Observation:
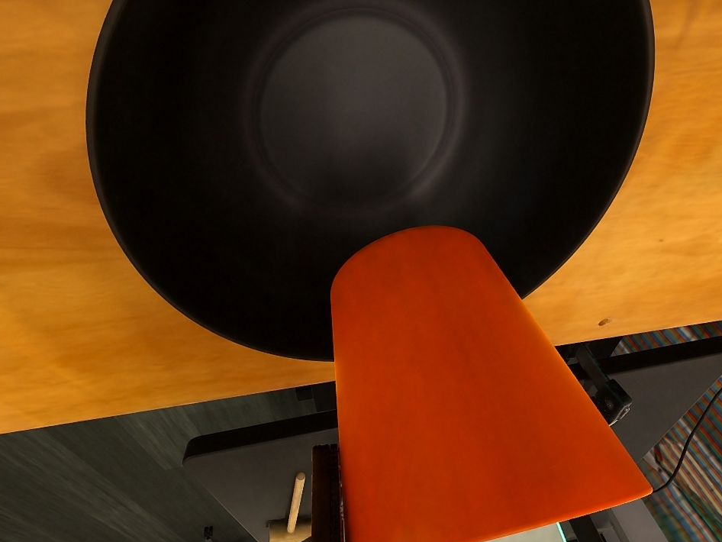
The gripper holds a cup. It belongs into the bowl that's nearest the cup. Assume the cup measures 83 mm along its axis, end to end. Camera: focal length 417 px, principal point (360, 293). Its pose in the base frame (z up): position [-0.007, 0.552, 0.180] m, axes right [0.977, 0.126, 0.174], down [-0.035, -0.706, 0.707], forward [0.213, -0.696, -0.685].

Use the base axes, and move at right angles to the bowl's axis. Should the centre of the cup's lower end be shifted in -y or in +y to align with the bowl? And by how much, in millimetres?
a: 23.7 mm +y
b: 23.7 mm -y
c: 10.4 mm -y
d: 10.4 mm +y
a
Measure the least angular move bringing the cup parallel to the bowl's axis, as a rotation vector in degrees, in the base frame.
[-12, -4, 0]
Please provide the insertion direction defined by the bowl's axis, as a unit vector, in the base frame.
[0.00, 0.00, -1.00]
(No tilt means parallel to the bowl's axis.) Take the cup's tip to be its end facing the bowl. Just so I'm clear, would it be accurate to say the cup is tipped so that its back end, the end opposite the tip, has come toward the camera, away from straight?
No
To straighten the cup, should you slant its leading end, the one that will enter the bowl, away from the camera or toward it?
away
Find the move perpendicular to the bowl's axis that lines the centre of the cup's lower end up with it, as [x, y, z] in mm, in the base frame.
[-9.6, 23.7, 0.0]
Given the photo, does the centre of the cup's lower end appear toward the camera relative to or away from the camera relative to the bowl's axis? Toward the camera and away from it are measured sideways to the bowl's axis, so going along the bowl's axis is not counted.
Away
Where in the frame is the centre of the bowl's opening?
(387, 207)
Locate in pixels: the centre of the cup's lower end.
(405, 273)
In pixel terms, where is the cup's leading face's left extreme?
(336, 297)
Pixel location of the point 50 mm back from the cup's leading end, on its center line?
(451, 407)
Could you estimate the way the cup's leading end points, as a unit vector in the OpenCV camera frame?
[-0.22, -0.83, 0.51]
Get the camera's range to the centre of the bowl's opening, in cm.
14.0 cm
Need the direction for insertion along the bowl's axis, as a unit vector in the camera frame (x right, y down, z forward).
[-0.17, -0.71, 0.69]
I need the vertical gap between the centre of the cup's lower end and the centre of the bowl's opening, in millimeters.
6.3 mm
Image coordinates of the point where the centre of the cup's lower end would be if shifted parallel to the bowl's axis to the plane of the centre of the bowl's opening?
(401, 261)
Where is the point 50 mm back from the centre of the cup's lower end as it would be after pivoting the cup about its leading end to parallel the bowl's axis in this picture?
(450, 393)
